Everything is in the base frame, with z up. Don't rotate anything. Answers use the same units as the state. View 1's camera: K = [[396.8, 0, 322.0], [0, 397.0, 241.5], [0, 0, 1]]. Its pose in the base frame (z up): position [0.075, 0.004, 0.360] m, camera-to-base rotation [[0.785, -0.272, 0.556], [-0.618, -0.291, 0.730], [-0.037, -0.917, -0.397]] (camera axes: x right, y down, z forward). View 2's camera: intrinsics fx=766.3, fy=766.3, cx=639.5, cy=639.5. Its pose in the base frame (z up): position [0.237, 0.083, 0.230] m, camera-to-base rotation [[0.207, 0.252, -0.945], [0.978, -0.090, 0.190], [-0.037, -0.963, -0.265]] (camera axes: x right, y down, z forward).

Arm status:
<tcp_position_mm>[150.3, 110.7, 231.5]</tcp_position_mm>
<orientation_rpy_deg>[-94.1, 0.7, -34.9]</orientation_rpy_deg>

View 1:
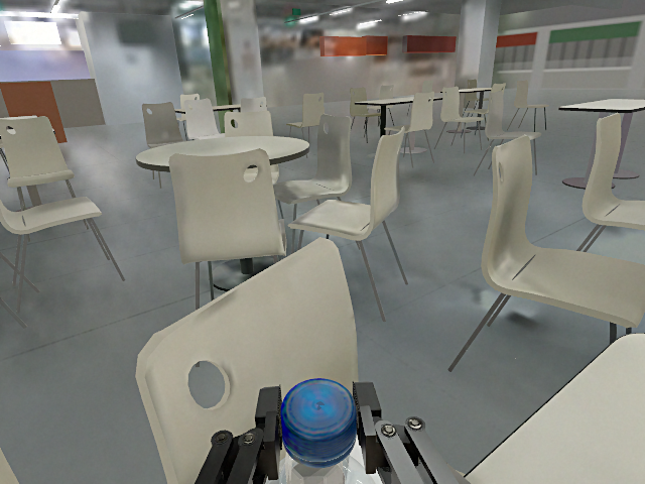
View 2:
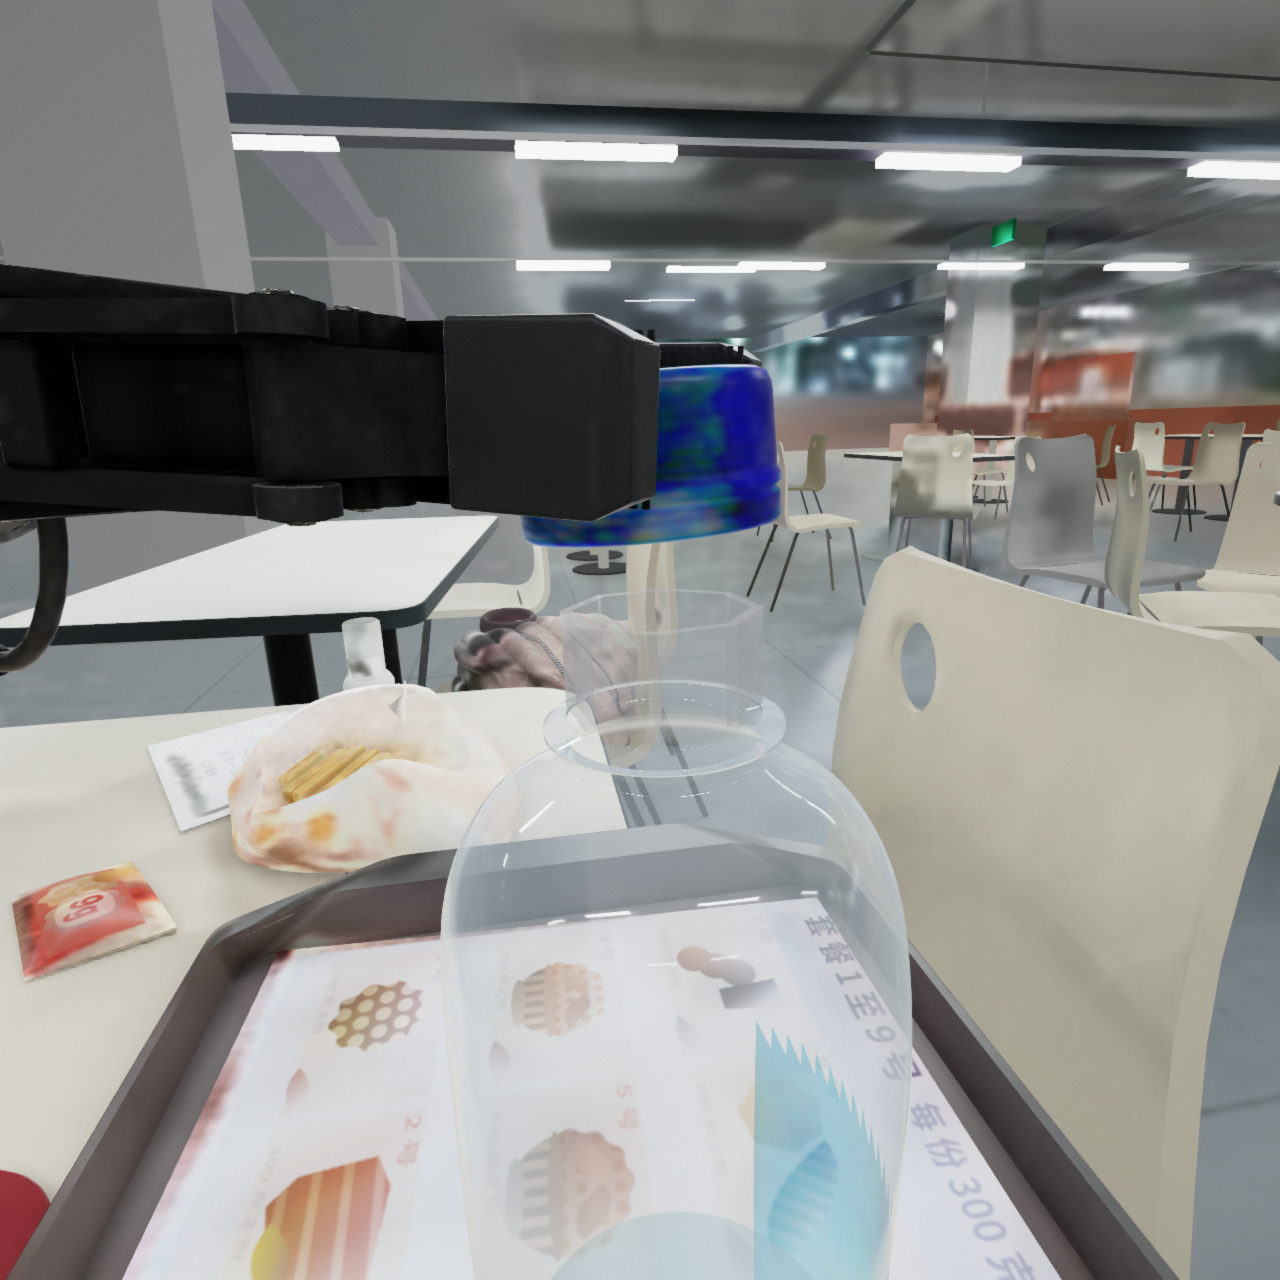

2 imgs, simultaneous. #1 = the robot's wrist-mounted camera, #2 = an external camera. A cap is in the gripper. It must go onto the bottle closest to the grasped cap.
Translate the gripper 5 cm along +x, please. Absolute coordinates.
[200.3, 110.7, 231.5]

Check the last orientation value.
[-94.1, 0.7, -34.9]

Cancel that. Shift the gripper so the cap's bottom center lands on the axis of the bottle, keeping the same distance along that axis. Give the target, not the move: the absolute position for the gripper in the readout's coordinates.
[147.9, 112.1, 231.5]
